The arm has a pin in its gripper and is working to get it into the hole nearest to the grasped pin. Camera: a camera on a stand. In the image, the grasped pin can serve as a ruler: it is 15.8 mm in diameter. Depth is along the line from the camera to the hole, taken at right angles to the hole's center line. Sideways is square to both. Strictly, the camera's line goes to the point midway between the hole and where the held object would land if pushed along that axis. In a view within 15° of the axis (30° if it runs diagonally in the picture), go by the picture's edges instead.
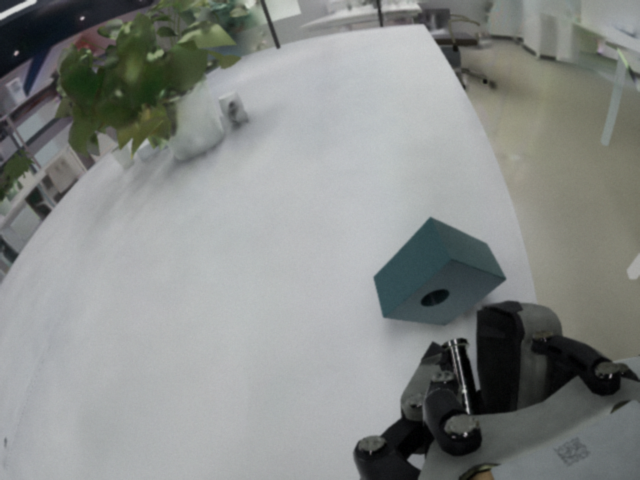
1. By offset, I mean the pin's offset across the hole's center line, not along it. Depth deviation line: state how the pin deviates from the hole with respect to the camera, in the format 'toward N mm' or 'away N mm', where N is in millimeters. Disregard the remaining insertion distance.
toward 7.4 mm

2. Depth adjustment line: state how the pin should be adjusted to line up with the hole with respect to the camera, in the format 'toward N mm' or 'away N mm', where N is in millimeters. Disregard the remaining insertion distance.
away 7.4 mm

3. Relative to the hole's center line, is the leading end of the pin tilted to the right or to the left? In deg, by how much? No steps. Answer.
5 deg right

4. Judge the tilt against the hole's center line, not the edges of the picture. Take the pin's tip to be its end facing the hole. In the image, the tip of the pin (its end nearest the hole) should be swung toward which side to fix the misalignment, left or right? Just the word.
left
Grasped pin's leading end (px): [454, 344]
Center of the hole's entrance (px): [435, 298]
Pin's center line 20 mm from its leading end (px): [461, 381]
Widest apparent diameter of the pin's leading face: 31 px
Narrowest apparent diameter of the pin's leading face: 10 px
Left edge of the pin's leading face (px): [439, 348]
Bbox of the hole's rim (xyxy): [420, 289, 449, 306]
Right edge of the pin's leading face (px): [468, 339]
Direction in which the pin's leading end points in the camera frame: [0.01, -0.72, 0.69]
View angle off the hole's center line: 63 deg
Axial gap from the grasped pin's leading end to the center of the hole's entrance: 33.0 mm
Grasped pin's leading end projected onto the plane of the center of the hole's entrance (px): [435, 291]
